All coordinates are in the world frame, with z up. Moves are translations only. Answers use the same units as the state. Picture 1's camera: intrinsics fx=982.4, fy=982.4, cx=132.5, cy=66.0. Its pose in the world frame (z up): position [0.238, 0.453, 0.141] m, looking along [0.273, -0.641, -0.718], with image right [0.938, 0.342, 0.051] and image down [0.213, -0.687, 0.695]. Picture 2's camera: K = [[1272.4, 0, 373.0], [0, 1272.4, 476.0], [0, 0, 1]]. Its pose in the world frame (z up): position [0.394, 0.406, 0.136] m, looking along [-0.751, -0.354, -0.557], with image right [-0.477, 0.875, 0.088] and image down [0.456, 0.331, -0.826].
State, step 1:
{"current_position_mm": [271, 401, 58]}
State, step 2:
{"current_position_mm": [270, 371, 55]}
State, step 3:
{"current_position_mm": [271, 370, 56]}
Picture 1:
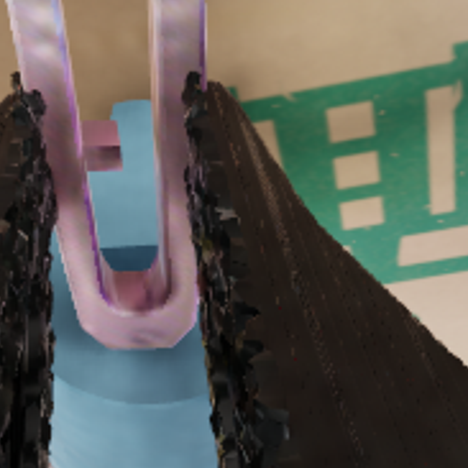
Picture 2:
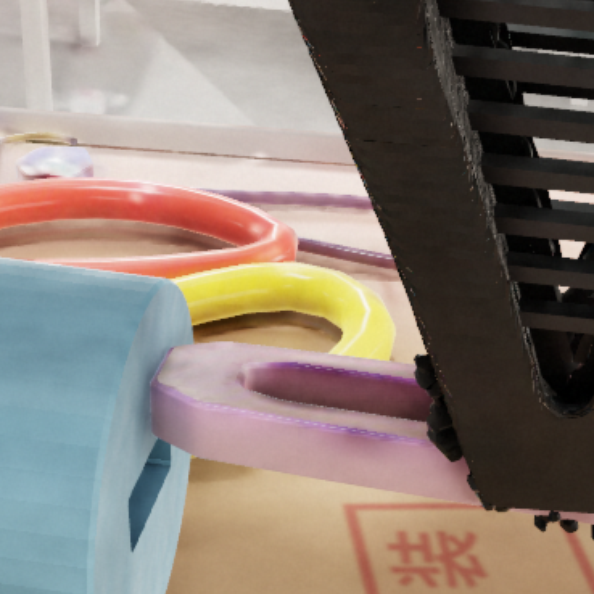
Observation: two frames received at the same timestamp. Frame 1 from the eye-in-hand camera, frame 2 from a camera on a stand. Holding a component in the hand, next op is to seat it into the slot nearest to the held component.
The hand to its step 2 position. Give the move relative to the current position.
[-1, 1, -1]

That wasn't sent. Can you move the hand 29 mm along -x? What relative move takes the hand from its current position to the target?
[-29, 0, 0]

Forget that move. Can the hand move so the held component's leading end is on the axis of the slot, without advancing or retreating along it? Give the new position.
[273, 371, 45]
